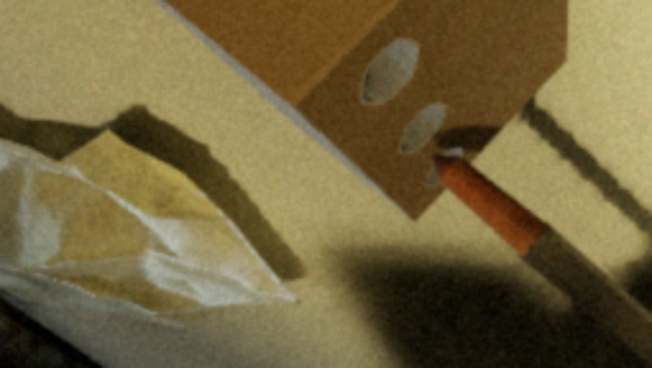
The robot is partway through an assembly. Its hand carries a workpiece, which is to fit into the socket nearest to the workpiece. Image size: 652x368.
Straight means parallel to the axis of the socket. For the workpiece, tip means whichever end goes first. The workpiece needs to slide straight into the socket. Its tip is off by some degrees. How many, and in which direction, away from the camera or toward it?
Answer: 13 degrees, toward the camera.
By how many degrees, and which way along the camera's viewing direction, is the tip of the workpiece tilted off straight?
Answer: 13° toward the camera
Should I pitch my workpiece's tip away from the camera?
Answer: Yes.
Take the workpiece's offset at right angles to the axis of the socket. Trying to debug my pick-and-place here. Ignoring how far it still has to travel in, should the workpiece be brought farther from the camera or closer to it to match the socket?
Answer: Farther
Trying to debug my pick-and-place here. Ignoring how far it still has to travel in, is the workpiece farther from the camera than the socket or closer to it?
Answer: Closer
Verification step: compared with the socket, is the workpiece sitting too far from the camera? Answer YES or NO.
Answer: NO
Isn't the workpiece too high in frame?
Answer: No
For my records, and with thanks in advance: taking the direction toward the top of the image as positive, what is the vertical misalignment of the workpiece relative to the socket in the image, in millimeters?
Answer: -2.0 mm
